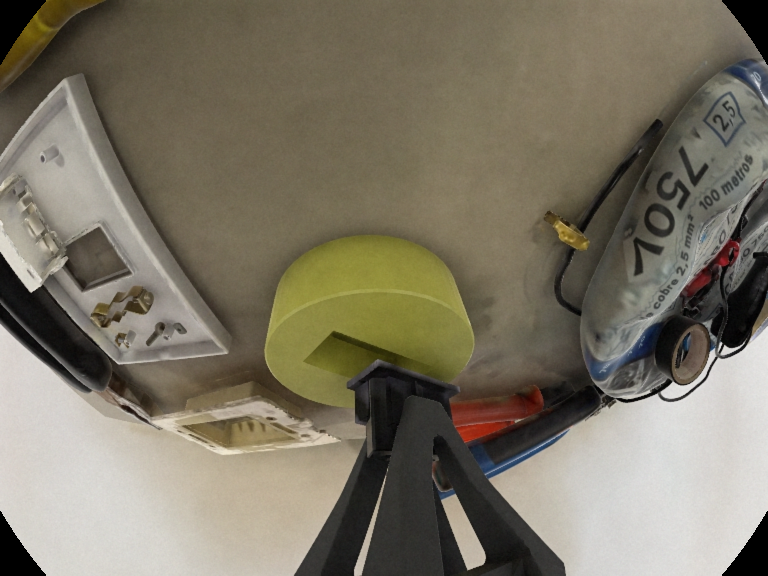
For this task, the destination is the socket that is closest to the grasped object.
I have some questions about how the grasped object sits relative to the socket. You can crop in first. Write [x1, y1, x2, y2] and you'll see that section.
[250, 220, 580, 550]
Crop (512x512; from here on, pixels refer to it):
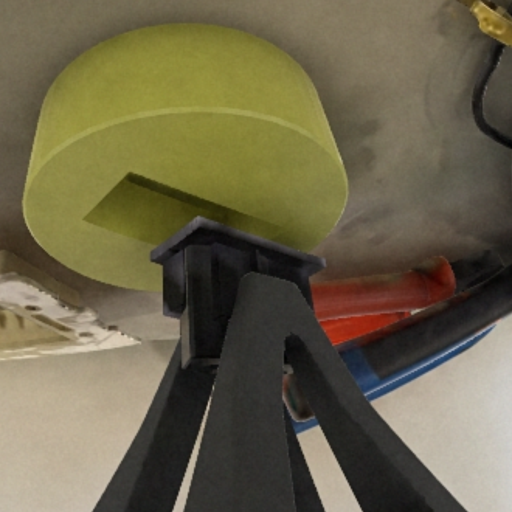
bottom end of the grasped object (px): (241, 257)
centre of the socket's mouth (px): (187, 227)
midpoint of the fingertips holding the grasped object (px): (243, 291)
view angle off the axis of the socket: 58 degrees
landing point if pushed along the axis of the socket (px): (239, 239)
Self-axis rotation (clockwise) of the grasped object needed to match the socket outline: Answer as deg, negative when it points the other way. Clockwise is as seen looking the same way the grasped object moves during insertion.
-1
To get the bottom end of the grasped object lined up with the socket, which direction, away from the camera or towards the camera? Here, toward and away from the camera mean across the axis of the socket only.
towards
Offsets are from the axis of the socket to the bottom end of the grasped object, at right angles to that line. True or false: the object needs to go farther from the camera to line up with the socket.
False
